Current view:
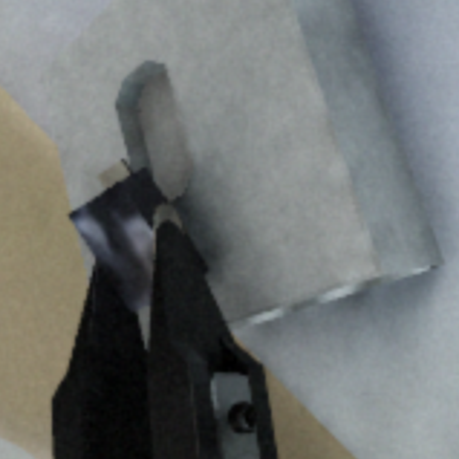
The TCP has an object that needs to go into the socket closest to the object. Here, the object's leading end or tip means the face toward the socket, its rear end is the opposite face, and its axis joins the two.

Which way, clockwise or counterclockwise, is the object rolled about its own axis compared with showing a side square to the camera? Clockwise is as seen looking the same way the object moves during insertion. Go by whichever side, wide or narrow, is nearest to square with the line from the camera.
clockwise

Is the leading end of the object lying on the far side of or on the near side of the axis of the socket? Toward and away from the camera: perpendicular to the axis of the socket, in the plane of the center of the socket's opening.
near side

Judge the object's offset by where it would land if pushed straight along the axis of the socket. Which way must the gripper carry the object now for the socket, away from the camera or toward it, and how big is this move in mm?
Away from the camera, 10.8 mm.

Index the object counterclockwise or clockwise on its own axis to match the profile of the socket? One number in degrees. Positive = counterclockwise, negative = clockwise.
0

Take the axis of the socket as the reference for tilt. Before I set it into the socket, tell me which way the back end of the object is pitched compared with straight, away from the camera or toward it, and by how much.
Toward the camera by 13°

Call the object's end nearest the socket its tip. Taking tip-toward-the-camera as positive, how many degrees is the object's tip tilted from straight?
-13 degrees

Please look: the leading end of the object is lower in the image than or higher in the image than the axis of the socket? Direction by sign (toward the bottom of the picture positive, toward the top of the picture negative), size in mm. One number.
21.7

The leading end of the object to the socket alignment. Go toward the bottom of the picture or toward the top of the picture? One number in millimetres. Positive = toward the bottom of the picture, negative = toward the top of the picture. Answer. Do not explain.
-21.7

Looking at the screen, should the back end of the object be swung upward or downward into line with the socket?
upward

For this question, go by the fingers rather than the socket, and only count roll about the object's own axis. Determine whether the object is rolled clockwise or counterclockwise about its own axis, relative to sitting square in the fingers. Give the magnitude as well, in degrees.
counterclockwise, 1°
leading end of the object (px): (158, 226)
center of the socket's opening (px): (151, 134)
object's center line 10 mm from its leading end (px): (132, 245)
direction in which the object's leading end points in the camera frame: [0.50, -0.42, 0.76]
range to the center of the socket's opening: 14.7 cm
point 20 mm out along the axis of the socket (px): (84, 125)
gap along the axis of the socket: 6.4 mm
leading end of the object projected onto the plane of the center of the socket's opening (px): (178, 226)
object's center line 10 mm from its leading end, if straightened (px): (124, 227)
